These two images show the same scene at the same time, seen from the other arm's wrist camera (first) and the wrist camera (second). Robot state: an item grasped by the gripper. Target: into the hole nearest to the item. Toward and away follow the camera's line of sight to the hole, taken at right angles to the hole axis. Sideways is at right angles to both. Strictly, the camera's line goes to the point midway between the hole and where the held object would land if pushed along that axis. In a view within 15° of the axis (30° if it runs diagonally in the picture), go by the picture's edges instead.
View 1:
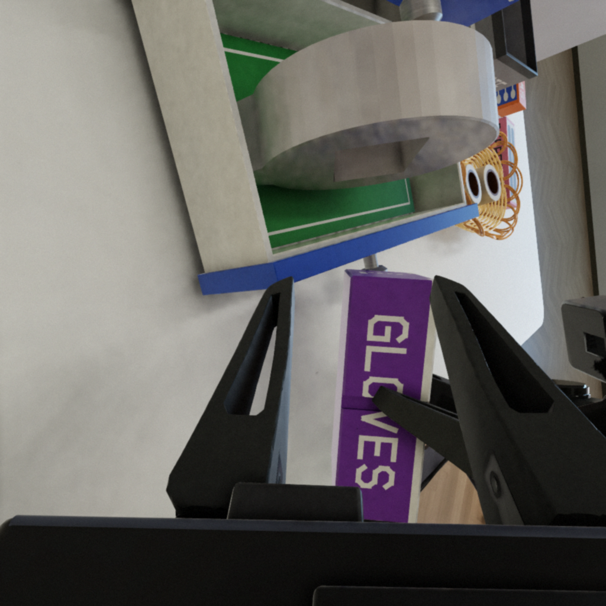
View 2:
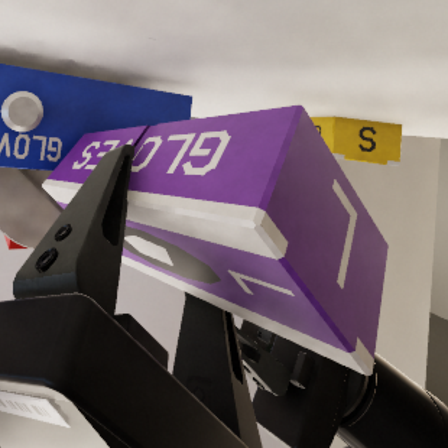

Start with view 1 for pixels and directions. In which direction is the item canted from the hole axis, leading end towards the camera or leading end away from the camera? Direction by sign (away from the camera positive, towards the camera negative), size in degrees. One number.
-2
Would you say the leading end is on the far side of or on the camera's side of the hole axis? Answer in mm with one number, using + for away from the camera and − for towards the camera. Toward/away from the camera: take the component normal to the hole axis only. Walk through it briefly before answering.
View 1: leading end at (386, 274), hole at (374, 163)
View 2: leading end at (97, 194), hole at (61, 173)
Let g be the gap along the axis, d the offset away from view 1's camera, and s the offset to the right in view 1
s ≈ -0.1 mm
In view 1 it looks 60.1 mm out along the axis: 0.97 g + 0.23 d = 60.1
In view 2 it looks 26.9 mm out along the axis: 0.42 g - 0.9 d - 0.1 s = 26.9
Solving: g = 62.2 mm, d = -0.9 mm
Final answer: -0.9
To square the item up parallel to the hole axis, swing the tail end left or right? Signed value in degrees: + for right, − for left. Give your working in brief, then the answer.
Leading end at (386, 274)
50 mm back along its center line: (378, 359)
If it were straight, that would be at (395, 360)
The difference has a component of 16.9 px left
At about 1.76 px/mm, that's 16.9 / 1.76 = 9.6 mm
Its tail end leans asin(9.6 / 50) = 11° that way, so its leading end points right
Final answer: 11
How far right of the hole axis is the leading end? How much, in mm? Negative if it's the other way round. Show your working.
Leading end at (386, 274), hole at (374, 163)
Gap along the axis ≈ 62.1 mm
Pushed straight in, it lands at (373, 162)
Its miss has a component of 0.2 px left
Scale that way ≈ 1.85 px/mm
Offset = 0.2 / 1.85 = 0.1 mm
Final answer: -0.1
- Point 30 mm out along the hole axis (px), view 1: (380, 217)
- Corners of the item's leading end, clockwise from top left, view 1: (344, 268), (412, 272), (442, 281), (350, 275)
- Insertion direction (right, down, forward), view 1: [-0.12, -0.99, -0.07]
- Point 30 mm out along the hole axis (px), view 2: (76, 181)
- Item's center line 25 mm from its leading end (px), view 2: (121, 198)
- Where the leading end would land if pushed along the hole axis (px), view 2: (62, 173)
